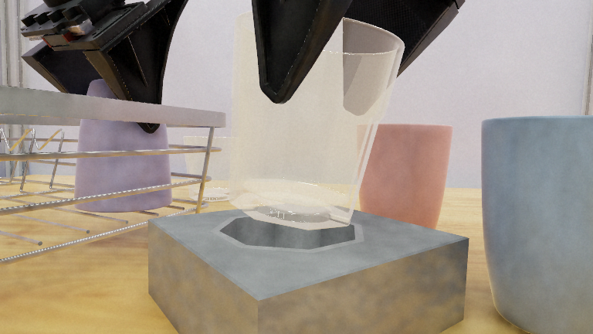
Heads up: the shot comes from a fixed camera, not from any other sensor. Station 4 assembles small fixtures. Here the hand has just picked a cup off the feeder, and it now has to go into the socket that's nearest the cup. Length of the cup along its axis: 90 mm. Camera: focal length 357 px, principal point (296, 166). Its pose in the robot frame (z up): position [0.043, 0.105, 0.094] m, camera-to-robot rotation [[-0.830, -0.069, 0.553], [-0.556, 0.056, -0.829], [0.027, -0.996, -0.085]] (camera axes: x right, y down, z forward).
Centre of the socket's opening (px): (289, 227)
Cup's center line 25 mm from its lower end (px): (298, 163)
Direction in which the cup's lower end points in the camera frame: [-0.16, 0.98, 0.16]
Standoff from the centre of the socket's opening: 10.8 mm
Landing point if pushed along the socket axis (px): (291, 228)
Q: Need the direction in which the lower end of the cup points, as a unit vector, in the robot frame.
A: [0.15, 0.01, -0.99]
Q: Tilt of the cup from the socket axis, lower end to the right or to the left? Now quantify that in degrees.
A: Left, 7.4°
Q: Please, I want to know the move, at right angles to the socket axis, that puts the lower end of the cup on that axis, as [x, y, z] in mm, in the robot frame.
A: [0.5, 0.4, 0.0]
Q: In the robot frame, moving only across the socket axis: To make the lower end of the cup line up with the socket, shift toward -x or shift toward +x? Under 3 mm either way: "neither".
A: neither
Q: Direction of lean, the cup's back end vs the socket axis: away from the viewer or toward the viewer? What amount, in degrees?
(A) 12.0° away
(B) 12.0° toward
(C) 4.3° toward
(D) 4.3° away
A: C
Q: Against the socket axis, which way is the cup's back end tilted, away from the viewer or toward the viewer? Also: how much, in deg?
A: Toward, 4.3°
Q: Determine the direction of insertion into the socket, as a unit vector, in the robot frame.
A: [0.00, 0.00, -1.00]
